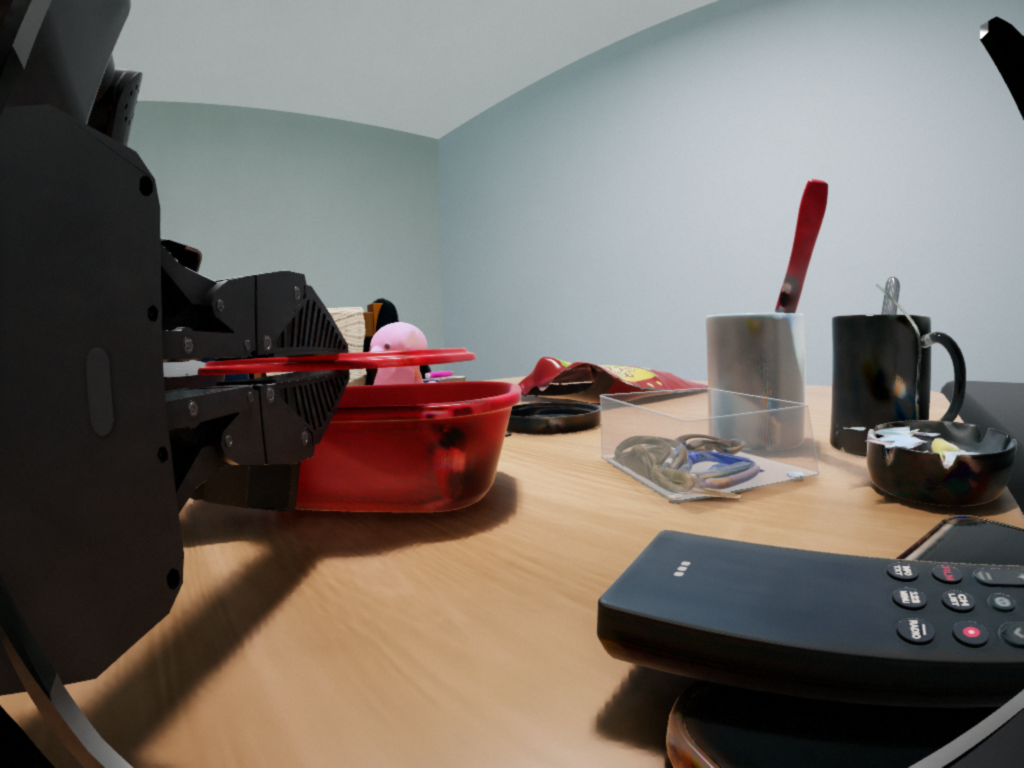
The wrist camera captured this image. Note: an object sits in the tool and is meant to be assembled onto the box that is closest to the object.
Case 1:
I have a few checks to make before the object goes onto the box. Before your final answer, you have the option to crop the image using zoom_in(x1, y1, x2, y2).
zoom_in(0, 40, 600, 640)
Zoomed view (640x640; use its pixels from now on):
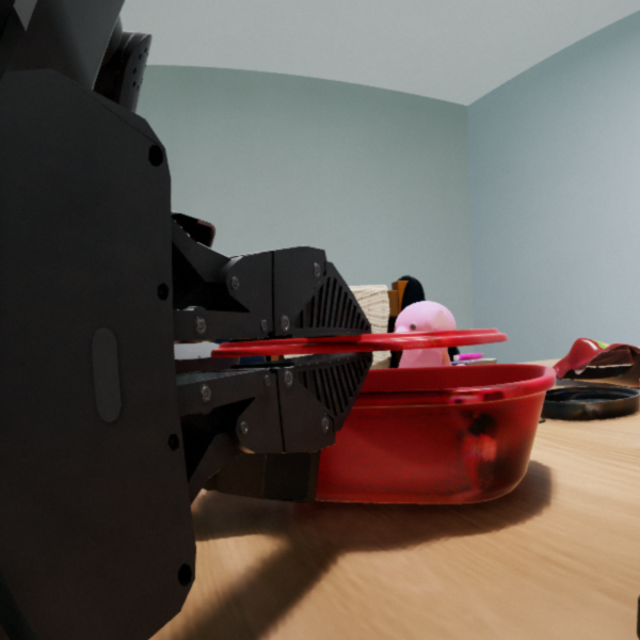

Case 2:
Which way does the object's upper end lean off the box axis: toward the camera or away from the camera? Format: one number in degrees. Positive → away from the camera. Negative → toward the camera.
0

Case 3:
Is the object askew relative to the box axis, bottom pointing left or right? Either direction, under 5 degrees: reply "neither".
neither

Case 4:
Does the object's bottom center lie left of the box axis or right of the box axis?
Left

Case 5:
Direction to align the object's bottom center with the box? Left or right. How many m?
Right, 0.0231 m

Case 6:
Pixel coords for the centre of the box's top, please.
(400, 376)

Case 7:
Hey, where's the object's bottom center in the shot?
(355, 348)

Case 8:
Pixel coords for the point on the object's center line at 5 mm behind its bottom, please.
(354, 338)

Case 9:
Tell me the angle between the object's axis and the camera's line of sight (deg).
89 degrees

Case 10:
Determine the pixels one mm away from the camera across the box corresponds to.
0.2

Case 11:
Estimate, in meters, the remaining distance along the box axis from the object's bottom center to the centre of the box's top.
0.0167 m

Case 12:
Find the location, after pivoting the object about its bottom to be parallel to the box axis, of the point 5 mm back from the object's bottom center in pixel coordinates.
(354, 338)

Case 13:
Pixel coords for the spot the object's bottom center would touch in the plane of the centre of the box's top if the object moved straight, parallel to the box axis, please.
(357, 379)
